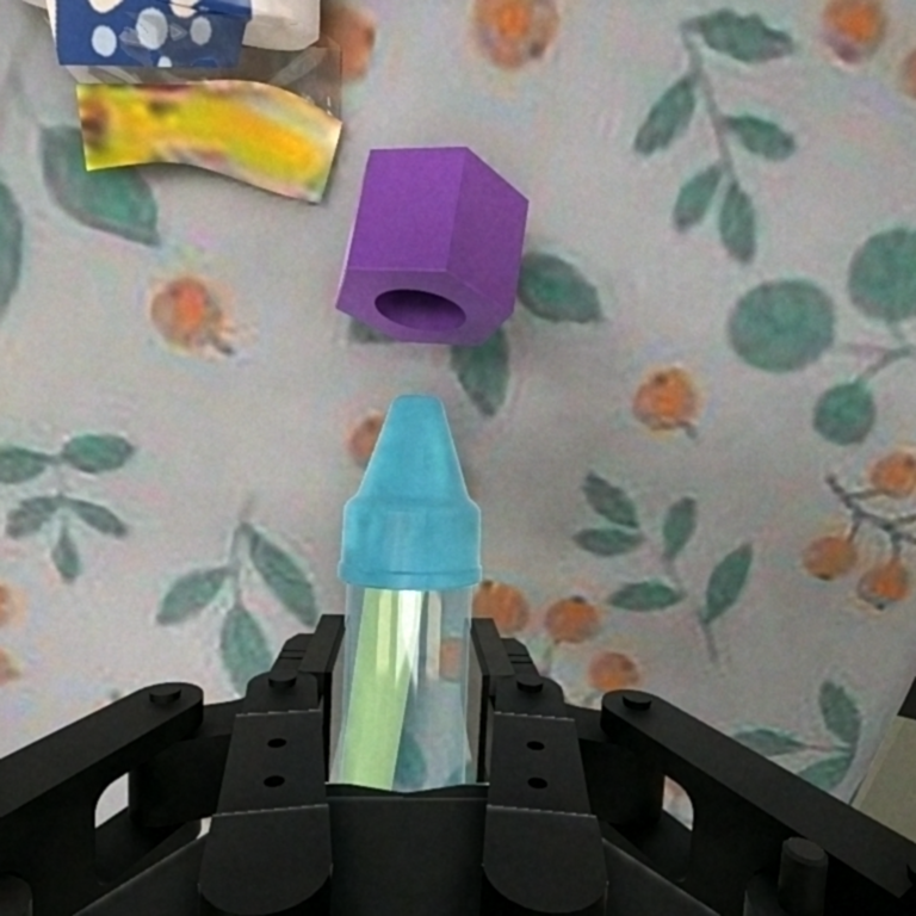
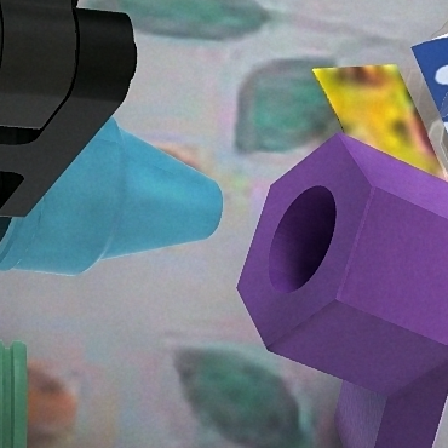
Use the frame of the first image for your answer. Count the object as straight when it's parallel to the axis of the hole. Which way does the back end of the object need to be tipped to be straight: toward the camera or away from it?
The back end needs to be tipped toward the camera.
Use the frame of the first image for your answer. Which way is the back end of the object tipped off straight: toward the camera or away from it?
The back end is tipped away from the camera.
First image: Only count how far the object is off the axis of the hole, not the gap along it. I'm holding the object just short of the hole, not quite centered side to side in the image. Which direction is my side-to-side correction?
Leftward.
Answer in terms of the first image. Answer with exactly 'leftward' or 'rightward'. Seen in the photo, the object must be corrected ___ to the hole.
leftward
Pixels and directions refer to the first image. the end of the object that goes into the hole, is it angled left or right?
left
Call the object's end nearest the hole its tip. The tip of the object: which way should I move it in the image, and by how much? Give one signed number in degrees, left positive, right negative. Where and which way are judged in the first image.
-7°
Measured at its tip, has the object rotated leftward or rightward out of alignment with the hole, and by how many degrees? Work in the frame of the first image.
Leftward, 7°
